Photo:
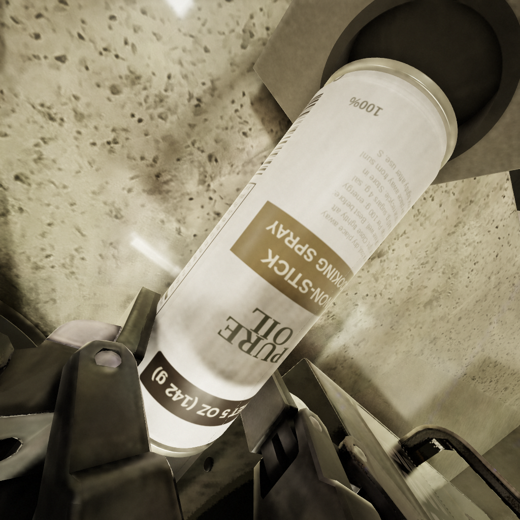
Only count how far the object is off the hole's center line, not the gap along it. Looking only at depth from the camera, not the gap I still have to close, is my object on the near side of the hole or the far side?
It's on the far side.

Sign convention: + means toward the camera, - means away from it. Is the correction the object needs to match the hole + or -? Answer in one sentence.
The correction is +.

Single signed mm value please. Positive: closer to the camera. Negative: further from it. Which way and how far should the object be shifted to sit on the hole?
3.9

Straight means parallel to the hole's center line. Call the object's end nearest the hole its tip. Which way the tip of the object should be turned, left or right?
It should be turned to the left.

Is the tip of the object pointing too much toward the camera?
Yes

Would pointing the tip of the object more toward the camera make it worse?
Yes

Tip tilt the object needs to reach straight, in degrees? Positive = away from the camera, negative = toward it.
+15°
